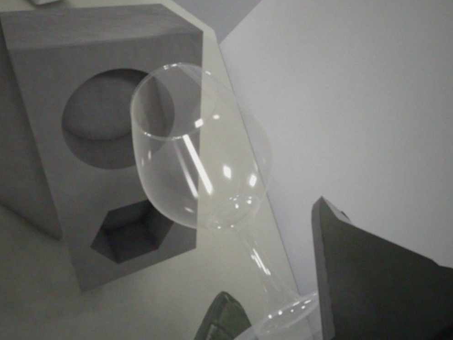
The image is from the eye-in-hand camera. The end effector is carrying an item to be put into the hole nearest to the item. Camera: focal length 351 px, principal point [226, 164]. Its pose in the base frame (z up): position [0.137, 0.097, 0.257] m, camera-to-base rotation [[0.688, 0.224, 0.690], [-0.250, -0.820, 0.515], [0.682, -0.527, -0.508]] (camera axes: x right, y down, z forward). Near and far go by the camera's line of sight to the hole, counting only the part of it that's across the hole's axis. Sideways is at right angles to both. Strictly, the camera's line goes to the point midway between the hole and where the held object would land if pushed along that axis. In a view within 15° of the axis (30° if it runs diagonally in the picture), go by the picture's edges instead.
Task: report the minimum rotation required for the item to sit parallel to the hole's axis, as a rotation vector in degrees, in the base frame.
[-10, 0, 0]
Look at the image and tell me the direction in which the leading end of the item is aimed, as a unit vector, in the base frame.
[0.00, 0.97, -0.22]
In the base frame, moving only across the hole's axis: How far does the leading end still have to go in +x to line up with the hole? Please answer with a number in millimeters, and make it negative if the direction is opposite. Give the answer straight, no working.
-16
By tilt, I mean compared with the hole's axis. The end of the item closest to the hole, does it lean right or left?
It leans right.
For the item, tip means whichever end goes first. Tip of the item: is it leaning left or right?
Right.
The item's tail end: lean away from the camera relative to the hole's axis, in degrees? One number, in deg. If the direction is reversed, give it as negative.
5
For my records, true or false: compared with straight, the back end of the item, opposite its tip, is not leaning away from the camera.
False
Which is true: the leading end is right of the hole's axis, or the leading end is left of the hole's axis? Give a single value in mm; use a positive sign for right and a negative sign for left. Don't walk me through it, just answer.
27
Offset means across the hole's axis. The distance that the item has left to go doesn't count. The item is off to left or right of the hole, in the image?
Right
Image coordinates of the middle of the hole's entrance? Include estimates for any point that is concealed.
[122, 122]
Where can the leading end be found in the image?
[176, 103]
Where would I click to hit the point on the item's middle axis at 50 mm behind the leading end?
[213, 174]
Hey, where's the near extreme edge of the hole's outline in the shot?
[85, 80]
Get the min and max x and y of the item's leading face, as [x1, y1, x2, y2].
[129, 62, 218, 139]
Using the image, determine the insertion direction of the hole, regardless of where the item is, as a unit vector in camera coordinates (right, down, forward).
[-0.50, -0.55, 0.67]
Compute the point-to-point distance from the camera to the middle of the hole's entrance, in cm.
18.2 cm
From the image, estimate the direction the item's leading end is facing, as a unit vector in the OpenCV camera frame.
[-0.40, -0.68, 0.61]
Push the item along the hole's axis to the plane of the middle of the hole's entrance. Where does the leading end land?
[170, 97]
